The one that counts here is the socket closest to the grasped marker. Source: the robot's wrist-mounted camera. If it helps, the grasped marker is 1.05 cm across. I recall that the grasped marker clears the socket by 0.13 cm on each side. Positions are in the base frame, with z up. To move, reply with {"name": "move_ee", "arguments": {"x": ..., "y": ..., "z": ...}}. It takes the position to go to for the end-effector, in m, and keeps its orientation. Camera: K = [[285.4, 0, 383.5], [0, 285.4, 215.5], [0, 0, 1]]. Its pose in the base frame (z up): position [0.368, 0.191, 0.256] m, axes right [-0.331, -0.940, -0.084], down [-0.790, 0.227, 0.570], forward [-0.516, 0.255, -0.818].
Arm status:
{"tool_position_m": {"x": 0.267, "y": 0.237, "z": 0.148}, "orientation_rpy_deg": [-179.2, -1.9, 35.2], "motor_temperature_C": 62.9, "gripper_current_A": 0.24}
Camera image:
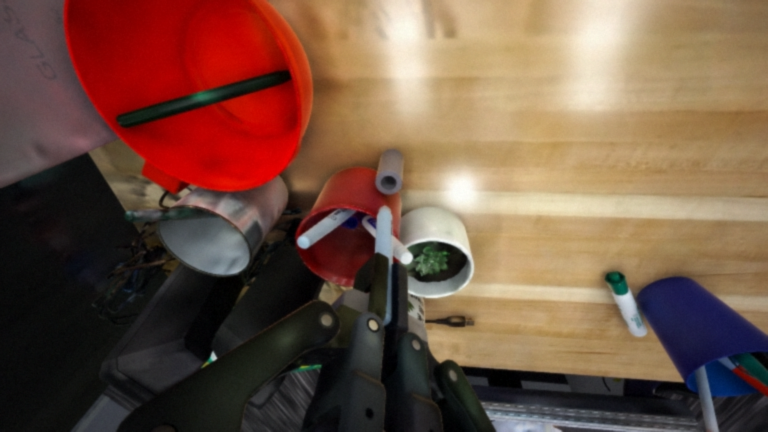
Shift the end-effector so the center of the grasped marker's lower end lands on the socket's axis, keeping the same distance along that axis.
{"name": "move_ee", "arguments": {"x": 0.267, "y": 0.237, "z": 0.148}}
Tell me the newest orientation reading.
[-179.2, -1.9, 35.2]
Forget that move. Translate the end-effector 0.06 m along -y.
{"name": "move_ee", "arguments": {"x": 0.267, "y": 0.177, "z": 0.148}}
